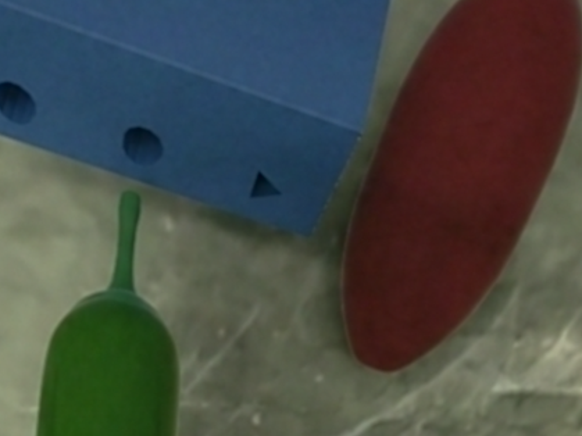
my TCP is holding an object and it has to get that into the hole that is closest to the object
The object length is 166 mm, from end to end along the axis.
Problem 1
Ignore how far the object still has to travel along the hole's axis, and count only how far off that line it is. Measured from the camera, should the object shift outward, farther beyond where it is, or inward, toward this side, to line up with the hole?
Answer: Inward
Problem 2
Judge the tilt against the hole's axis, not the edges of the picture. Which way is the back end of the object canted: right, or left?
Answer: It's canted right.
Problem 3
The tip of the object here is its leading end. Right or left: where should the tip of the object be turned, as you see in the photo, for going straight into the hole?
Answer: right
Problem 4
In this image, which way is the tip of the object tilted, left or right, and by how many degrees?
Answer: Left, 9 degrees
